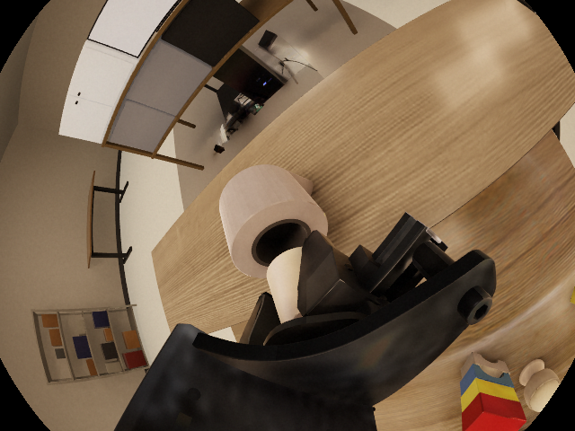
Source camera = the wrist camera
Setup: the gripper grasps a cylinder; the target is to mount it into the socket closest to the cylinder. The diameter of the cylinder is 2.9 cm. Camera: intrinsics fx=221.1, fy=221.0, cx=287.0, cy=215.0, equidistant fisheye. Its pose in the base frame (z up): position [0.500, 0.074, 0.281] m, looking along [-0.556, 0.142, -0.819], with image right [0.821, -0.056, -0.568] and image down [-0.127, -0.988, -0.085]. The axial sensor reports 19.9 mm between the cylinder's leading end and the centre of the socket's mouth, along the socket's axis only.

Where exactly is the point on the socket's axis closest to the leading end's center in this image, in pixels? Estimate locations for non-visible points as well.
(297, 271)
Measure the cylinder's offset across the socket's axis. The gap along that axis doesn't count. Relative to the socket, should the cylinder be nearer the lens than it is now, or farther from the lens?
Farther
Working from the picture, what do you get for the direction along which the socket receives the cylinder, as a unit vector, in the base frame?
[-0.64, 0.69, -0.34]
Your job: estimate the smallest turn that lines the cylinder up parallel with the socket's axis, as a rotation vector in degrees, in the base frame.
[5, 5, -1]
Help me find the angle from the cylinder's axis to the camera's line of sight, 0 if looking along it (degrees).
50°
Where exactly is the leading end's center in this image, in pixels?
(295, 269)
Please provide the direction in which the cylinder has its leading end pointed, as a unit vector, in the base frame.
[-0.62, 0.64, -0.45]
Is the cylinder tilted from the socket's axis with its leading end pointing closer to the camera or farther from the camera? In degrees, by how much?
Farther, 6°
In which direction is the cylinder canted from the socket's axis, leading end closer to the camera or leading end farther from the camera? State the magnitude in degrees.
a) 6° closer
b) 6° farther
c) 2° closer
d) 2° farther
b
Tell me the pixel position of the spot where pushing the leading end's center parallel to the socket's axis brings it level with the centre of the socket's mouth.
(281, 242)
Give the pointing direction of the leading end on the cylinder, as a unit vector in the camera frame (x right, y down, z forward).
[-0.28, -0.52, 0.81]
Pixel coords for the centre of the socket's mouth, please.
(282, 244)
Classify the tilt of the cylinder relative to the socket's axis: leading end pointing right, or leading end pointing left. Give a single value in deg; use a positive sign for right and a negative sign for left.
3
